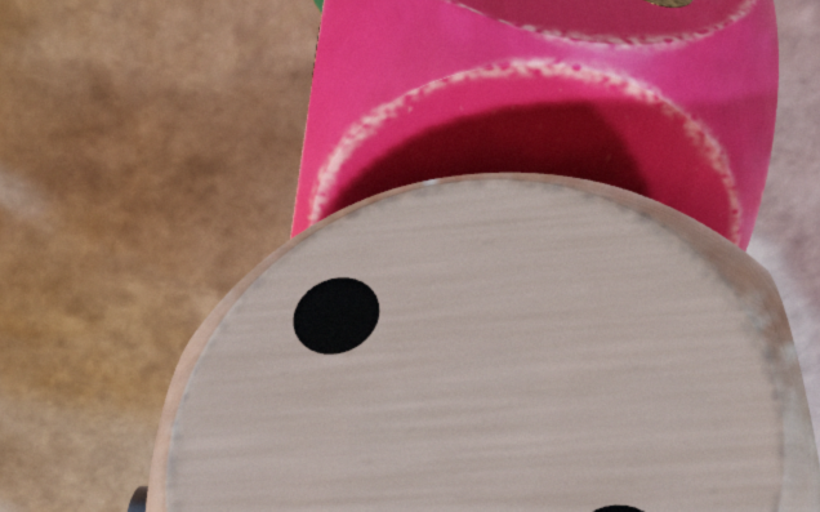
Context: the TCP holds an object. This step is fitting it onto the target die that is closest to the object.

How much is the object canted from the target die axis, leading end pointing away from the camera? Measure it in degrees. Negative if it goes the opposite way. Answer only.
-13
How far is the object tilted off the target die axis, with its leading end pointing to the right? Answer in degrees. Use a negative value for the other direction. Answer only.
0
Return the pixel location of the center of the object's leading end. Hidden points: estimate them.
[501, 312]
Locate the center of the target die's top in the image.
[522, 242]
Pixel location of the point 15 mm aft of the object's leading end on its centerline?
[505, 451]
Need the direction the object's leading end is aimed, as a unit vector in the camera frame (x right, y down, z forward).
[0.01, -0.75, 0.66]
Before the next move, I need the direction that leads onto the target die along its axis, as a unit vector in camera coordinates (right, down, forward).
[0.02, -0.58, 0.81]
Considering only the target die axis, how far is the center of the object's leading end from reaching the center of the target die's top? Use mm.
10 mm
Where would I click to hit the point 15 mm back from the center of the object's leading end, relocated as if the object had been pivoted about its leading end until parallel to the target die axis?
[505, 430]
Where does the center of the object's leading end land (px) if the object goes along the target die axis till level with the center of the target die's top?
[499, 242]
